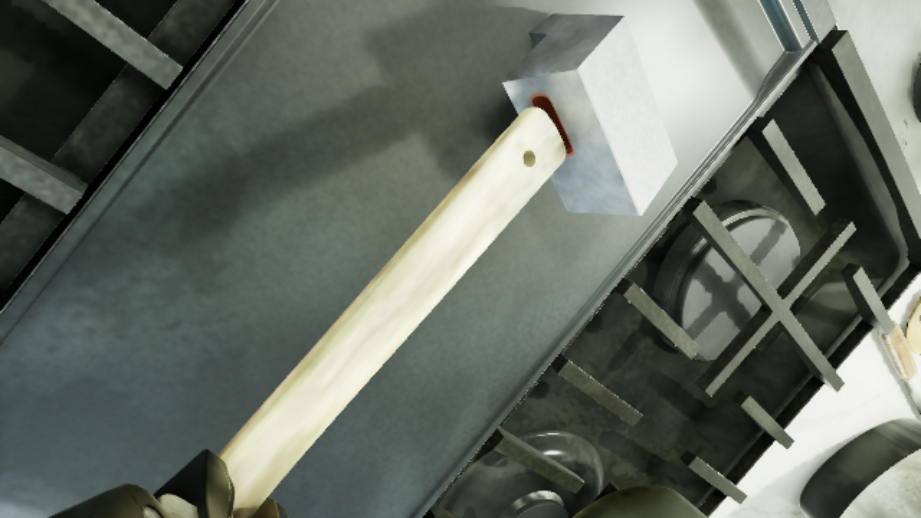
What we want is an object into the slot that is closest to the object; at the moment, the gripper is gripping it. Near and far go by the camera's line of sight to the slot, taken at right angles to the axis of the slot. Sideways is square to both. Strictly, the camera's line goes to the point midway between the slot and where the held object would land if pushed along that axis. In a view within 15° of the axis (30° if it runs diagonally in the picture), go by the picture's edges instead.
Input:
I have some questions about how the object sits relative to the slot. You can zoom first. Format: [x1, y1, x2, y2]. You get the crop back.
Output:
[380, 0, 670, 290]
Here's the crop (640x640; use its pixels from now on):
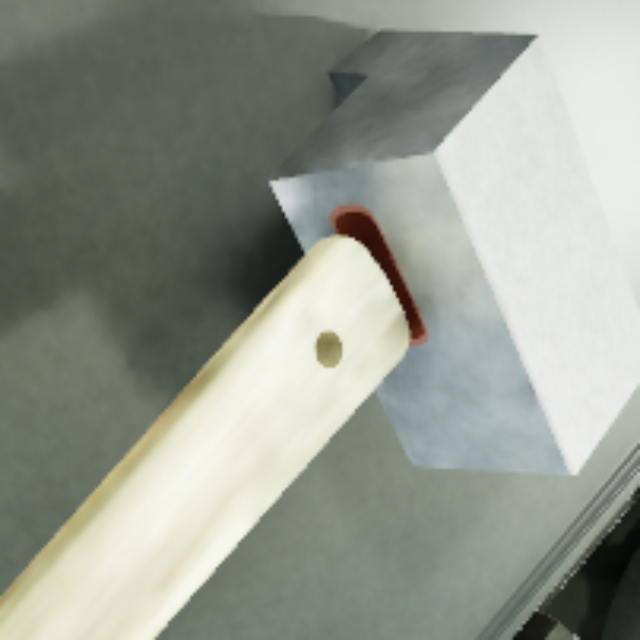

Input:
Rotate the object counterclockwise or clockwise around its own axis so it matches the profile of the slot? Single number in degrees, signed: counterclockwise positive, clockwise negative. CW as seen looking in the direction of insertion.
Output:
-6

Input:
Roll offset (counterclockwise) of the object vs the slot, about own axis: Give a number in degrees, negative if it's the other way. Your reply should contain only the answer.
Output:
6

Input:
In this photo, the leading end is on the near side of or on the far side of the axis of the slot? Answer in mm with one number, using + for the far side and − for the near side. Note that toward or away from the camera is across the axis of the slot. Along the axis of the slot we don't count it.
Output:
-2

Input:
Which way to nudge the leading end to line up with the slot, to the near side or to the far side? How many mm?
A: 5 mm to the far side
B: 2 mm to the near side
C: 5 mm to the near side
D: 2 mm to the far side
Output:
D

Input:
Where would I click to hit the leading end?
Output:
(376, 282)

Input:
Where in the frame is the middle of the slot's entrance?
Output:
(380, 277)

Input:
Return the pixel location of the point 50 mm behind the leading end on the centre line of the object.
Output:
(214, 469)

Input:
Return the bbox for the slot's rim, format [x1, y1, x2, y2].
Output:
[334, 211, 424, 339]

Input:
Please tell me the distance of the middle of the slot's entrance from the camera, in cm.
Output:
23.8 cm

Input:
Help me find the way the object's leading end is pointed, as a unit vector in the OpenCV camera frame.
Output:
[0.59, -0.70, 0.42]

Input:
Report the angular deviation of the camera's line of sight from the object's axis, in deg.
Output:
50 deg

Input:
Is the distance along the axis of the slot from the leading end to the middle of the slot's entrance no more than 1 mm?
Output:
no

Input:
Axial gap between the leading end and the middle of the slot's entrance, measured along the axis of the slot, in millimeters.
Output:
3 mm

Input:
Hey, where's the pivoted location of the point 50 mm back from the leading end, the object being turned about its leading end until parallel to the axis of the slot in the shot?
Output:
(214, 469)

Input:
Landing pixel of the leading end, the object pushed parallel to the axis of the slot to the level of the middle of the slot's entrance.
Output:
(385, 271)
